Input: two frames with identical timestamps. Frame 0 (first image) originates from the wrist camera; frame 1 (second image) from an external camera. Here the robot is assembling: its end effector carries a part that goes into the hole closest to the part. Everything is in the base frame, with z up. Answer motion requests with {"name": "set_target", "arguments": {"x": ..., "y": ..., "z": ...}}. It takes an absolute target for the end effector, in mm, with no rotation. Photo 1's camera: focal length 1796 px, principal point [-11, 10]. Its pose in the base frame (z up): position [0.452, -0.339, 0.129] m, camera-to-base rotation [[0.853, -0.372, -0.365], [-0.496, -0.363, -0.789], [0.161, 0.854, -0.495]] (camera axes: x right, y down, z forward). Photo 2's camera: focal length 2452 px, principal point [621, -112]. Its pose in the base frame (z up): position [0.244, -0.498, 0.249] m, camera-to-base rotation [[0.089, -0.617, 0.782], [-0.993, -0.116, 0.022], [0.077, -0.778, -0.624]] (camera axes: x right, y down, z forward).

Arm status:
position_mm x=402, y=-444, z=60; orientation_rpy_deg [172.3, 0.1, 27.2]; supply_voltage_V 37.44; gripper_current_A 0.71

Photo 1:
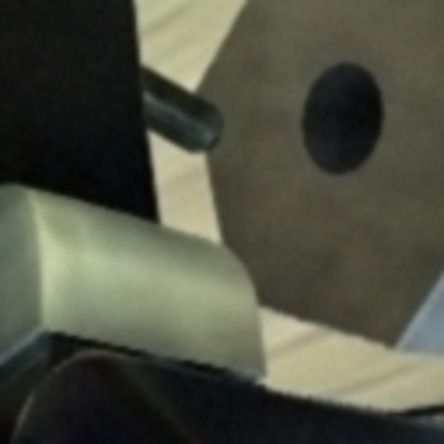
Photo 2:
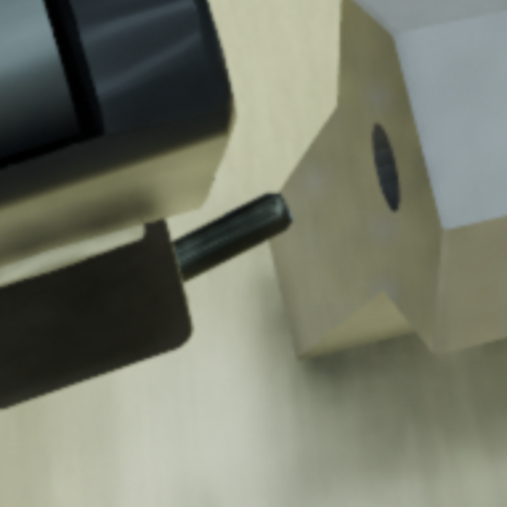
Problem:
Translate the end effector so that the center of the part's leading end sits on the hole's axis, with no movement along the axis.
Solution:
{"name": "set_target", "arguments": {"x": 405, "y": -442, "z": 59}}
